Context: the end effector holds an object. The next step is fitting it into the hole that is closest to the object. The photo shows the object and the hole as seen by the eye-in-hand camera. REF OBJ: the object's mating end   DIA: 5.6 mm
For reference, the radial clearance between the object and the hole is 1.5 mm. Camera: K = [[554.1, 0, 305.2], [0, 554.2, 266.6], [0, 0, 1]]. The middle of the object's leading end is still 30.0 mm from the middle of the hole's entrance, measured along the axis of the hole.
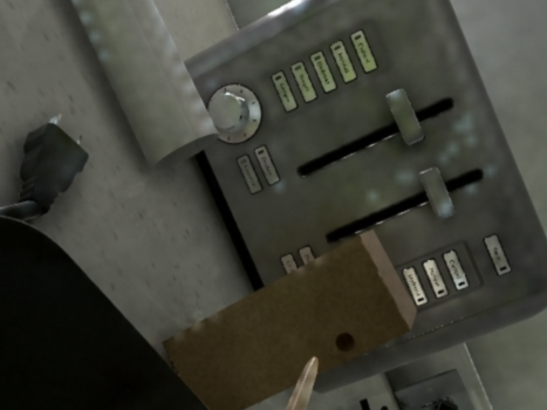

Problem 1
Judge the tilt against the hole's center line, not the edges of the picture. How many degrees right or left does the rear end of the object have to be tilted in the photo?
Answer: 6.9° left.

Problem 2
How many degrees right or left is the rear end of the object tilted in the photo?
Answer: 6.9° right.

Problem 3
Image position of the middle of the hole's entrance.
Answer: (345, 342)

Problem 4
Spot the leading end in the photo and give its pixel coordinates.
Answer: (314, 359)

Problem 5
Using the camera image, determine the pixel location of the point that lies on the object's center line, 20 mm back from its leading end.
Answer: (308, 376)

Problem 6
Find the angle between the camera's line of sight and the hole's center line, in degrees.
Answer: 18.4

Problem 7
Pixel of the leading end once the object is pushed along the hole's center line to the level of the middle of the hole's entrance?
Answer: (330, 340)

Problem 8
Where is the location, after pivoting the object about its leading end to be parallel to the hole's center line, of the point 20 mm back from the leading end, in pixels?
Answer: (301, 375)
